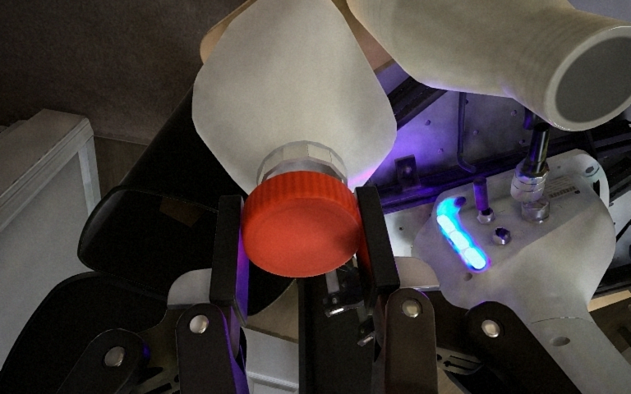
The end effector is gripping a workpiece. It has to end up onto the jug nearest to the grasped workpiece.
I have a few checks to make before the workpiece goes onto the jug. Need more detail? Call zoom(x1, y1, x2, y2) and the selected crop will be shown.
zoom(200, 90, 400, 290)
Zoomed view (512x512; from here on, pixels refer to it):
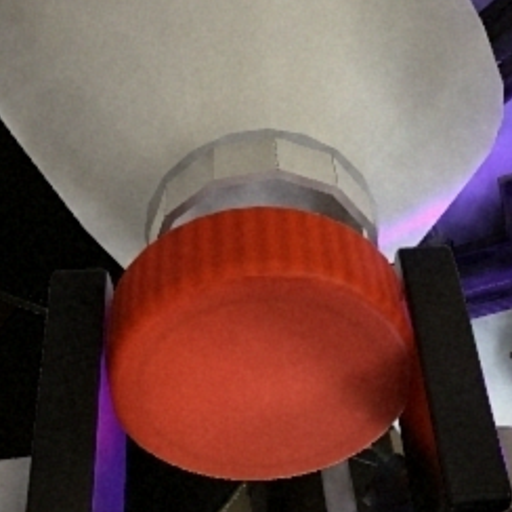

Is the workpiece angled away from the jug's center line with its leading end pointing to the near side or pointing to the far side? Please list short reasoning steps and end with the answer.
If it were straight, the workpiece would be seen about 39° from end-on
It's seen about 44° from end-on
Its tail end leans 44 - 39 = 5° to the far side, so its leading end points to the near side
Answer: near side

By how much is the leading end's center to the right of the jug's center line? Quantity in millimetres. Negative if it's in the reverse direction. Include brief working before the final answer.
Leading end at (258, 318), jug at (267, 273)
Gap along the axis ≈ 10.3 mm
Pushed straight on, it lands at (255, 273)
Its miss has a component of 11.2 px left
Scale that way ≈ 6.87 px/mm
Offset = 11.2 / 6.87 = 1.6 mm
Answer: -1.6
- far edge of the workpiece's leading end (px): (264, 413)
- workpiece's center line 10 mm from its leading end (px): (262, 372)
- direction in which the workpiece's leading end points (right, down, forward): [-0.08, -0.66, 0.75]
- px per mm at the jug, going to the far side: 5.6
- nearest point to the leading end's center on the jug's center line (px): (270, 317)
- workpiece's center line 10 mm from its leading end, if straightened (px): (261, 367)
